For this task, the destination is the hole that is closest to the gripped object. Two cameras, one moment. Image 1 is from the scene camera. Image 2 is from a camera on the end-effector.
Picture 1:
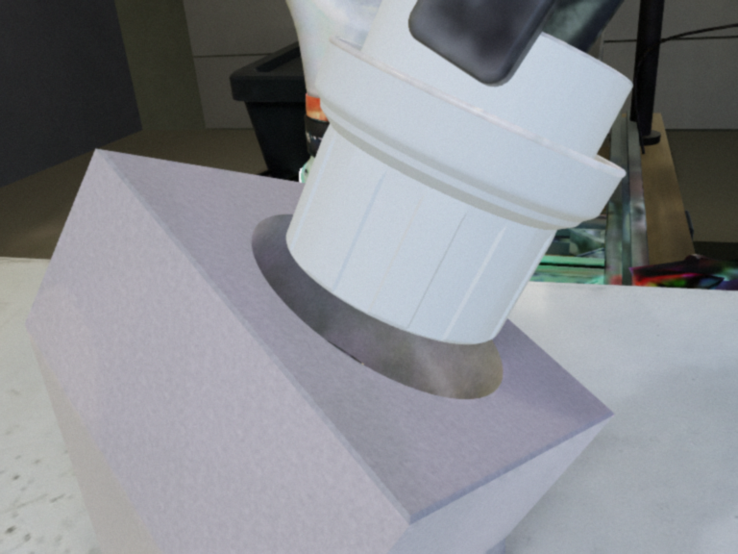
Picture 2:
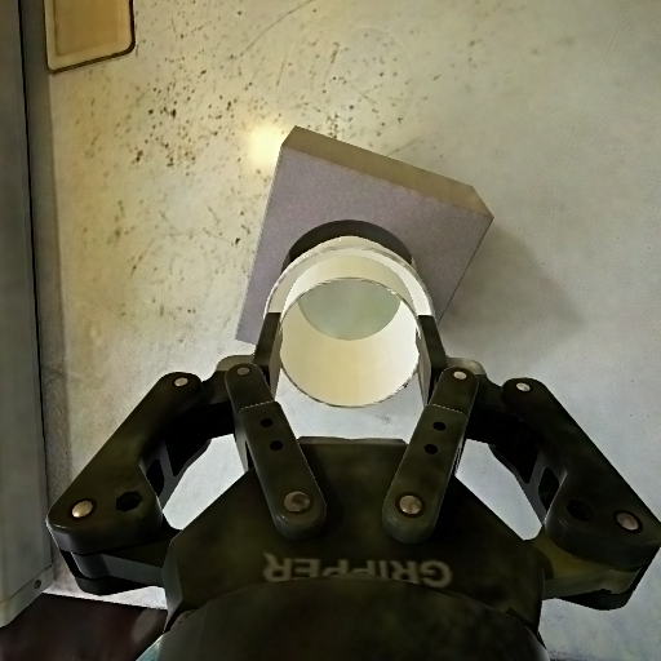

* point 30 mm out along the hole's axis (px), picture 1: (445, 199)
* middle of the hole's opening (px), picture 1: (382, 296)
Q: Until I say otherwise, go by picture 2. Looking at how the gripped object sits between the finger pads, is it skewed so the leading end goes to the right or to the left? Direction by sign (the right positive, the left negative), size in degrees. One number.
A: +1
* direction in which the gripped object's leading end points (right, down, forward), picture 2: [0.04, -0.42, 0.91]
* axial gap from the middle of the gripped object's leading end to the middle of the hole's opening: 4.7 mm
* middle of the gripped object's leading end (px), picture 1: (392, 282)
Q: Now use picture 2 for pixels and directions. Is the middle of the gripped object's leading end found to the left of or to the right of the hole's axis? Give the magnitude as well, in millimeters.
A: 0.3 mm right
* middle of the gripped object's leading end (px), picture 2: (348, 290)
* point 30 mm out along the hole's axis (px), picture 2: (346, 315)
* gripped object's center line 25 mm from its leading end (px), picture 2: (349, 309)
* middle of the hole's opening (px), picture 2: (348, 286)
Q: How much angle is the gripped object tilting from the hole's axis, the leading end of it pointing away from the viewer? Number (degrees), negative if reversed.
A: +8
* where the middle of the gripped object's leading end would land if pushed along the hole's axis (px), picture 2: (349, 286)
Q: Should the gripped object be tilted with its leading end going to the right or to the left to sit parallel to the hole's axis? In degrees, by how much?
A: 1° right
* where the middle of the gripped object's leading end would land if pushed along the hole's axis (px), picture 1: (382, 296)
